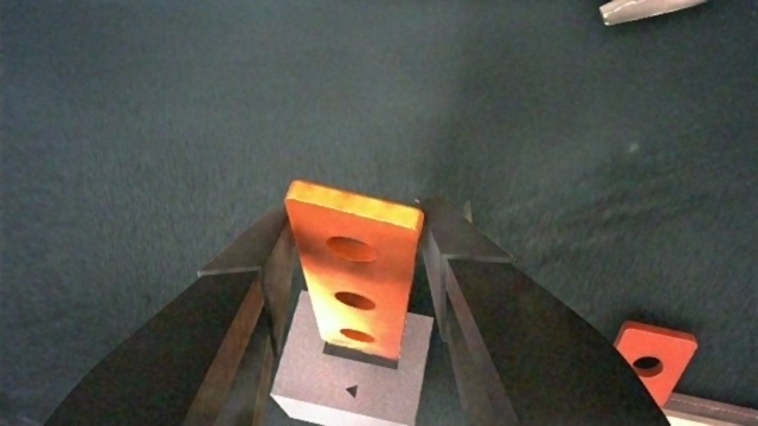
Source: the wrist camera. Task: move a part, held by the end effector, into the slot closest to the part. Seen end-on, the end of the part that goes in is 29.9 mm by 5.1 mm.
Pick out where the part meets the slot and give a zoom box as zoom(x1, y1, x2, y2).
zoom(240, 220, 430, 410)
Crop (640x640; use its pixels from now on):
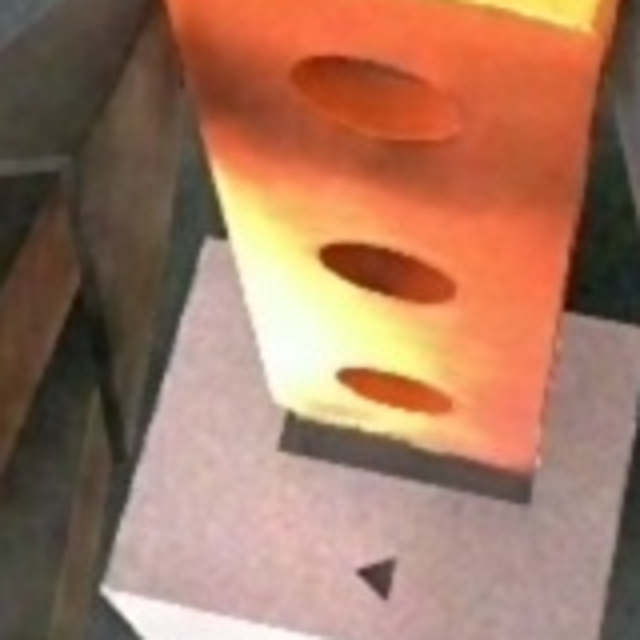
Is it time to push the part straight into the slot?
Not yet. Roll the part 2.4° counterclockwise, as seen from its tail end. Then push it straight in.
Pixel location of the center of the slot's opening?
[408, 453]
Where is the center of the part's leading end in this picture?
[407, 418]
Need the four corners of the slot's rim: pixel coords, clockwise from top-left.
[289, 400], [539, 455], [529, 506], [276, 451]
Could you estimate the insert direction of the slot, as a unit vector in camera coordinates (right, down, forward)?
[0.00, 0.47, 0.88]
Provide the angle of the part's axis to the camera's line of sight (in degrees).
15.4
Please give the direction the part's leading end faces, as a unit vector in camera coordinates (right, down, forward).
[-0.02, 0.48, 0.88]
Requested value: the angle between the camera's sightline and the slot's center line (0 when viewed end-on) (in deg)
14.4
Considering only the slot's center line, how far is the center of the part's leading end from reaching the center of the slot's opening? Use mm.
Can't tell exactly from nearly end-on: roughly 9 to 34 mm. A look from the side would settle it.
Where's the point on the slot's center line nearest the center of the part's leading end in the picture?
[404, 415]
